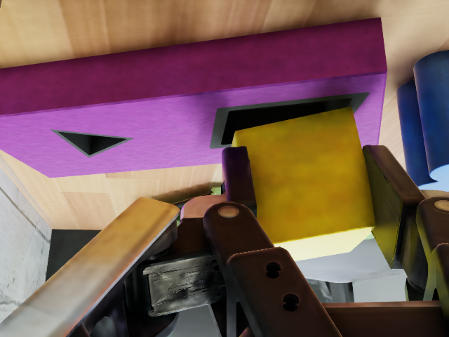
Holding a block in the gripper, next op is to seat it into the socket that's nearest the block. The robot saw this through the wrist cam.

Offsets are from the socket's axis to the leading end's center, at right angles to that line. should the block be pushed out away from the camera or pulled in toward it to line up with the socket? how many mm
pulled in toward the camera, 3.6 mm

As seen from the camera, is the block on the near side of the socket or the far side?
far

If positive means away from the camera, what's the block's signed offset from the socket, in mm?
+3.6 mm

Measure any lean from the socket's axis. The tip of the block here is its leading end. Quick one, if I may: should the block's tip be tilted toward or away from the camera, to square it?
Toward

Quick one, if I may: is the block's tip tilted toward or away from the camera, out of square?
Away

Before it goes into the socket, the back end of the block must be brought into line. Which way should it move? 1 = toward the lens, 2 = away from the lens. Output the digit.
2

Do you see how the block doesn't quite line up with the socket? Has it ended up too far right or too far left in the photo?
It's ended up too far right.

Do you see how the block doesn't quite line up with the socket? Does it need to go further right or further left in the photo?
It needs to go further left.

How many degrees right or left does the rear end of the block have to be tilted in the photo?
7° left.
